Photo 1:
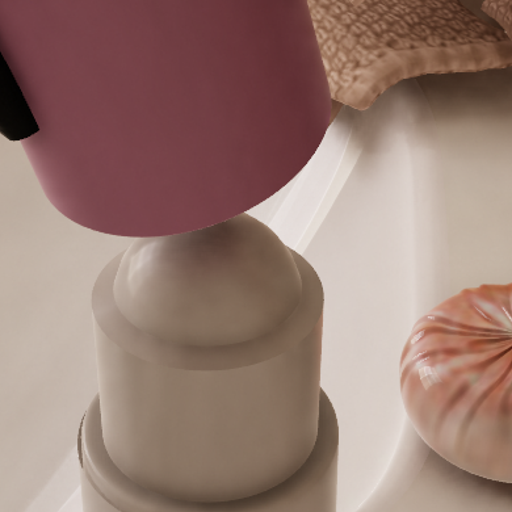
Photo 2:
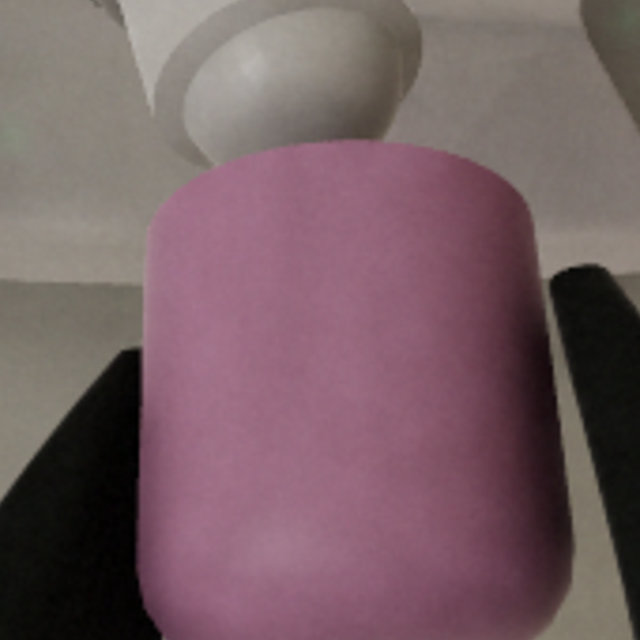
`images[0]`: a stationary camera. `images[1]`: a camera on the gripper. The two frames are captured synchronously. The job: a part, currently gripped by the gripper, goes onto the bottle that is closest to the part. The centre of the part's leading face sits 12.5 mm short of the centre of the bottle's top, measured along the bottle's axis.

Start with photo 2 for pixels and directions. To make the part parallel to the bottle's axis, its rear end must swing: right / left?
Right

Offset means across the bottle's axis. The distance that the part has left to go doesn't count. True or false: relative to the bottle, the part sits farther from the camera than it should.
False

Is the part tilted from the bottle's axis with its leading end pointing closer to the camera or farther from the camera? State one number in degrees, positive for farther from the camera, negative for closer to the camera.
-2

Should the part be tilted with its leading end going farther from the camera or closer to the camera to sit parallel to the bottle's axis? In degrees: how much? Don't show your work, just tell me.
2 degrees farther
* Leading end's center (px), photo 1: (183, 129)
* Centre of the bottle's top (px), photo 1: (206, 223)
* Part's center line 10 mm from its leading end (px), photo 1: (159, 64)
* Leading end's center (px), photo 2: (340, 245)
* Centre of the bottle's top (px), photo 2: (322, 160)
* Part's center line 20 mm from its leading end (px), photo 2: (350, 437)
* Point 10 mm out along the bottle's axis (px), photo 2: (353, 235)
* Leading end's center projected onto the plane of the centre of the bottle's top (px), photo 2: (301, 150)
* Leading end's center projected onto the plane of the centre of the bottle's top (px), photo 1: (185, 214)
